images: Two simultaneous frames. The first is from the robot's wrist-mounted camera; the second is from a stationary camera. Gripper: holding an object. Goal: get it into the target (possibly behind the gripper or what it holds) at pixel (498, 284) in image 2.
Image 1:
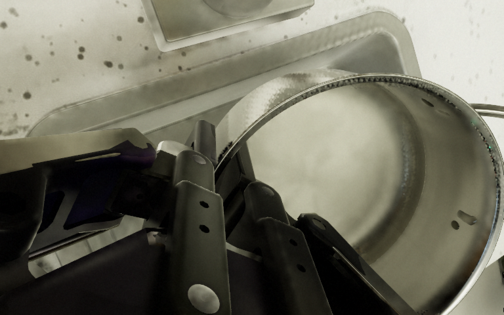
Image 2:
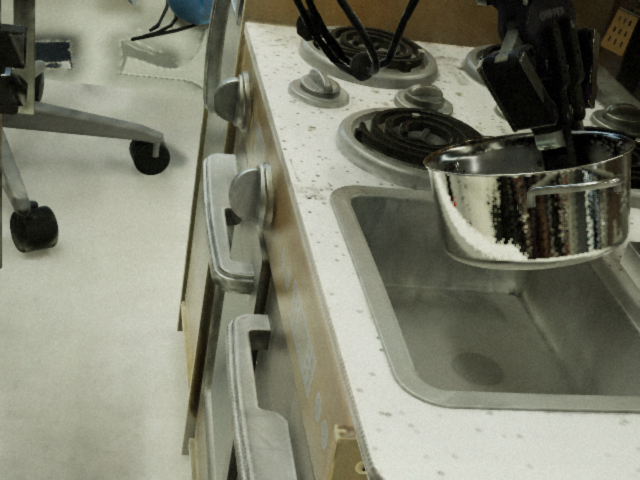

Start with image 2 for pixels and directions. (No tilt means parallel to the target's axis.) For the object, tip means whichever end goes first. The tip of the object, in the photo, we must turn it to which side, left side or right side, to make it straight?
left

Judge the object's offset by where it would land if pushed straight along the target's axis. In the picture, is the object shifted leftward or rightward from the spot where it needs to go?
It's shifted rightward.

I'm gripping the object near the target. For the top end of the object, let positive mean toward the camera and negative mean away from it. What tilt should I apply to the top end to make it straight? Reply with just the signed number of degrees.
9

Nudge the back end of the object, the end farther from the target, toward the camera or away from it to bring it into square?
Toward the camera

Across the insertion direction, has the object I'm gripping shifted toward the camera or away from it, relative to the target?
It has shifted away from the camera.

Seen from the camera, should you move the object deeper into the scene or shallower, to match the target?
Shallower

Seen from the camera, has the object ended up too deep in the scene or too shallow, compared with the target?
Too deep
